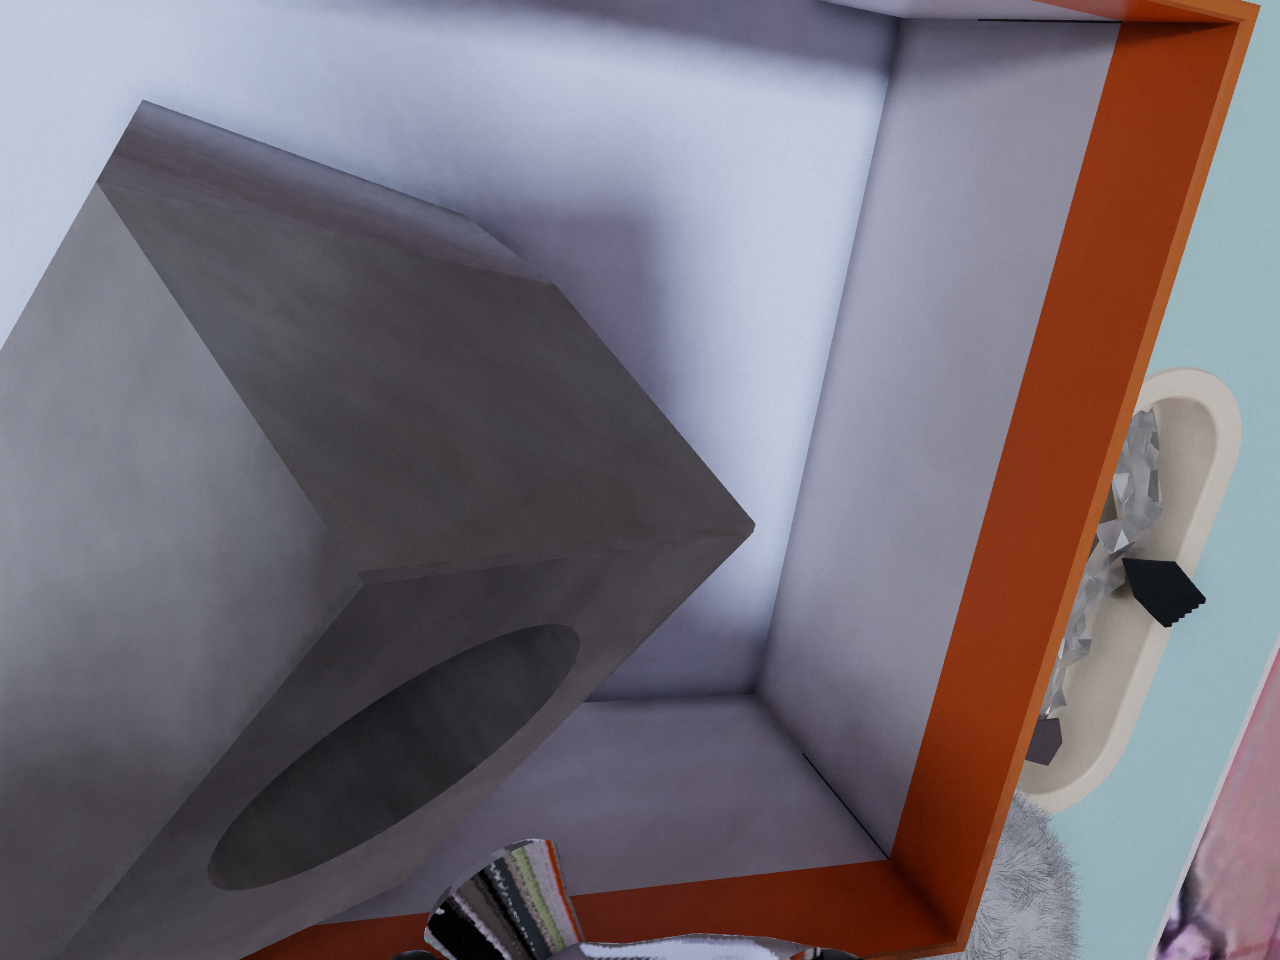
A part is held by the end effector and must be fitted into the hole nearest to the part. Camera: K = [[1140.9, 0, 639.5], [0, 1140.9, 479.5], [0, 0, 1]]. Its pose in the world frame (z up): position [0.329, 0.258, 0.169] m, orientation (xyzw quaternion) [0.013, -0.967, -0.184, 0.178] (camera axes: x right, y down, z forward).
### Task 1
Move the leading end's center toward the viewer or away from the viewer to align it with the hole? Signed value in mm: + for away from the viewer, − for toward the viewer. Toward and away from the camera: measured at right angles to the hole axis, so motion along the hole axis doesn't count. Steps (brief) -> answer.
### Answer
Leading end at [486, 882], hole at [408, 758]
Gap along the axis ≈ 12.2 mm
Pushed straight in, it lands at [410, 764]
Its miss has a component of 6.1 px away from the viewer
Scale that way ≈ 3.02 px/mm
Offset = 6.1 / 3.02 = 2.0 mm
Answer: -2.0
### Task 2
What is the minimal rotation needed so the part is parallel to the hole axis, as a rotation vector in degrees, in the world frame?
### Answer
[-8, -5, -1]
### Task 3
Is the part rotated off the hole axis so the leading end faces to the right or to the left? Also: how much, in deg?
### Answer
0°
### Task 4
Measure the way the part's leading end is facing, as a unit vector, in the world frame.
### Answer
[0.35, -0.38, -0.85]
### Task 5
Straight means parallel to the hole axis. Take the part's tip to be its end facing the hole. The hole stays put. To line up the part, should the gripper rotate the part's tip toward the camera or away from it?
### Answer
Rotate the tip 10° toward the camera.
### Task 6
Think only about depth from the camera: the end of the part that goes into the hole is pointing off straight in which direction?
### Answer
Away from the camera
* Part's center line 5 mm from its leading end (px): [518, 933]
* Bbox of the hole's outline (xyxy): [207, 624, 579, 890]
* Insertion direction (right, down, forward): [-0.59, -0.73, 0.34]
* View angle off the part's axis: 72°
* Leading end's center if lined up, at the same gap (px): [486, 879]
